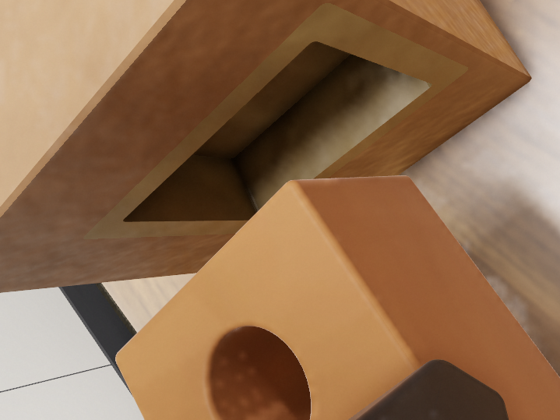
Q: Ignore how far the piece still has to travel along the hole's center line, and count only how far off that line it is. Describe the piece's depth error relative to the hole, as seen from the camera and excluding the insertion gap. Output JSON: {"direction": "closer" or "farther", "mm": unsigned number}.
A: {"direction": "farther", "mm": 1.2}
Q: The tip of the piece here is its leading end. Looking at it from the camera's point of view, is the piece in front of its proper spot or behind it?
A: behind
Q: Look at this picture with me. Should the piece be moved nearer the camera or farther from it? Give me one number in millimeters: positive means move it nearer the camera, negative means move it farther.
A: +1.2 mm
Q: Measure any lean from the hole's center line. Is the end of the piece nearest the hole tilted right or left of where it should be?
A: left
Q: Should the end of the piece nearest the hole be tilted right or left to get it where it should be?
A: right
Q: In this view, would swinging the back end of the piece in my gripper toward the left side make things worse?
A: No
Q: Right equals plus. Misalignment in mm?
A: -11.7 mm
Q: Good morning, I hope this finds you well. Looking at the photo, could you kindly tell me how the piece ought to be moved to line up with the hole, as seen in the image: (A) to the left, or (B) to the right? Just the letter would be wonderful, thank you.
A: B
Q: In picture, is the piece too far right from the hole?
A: No
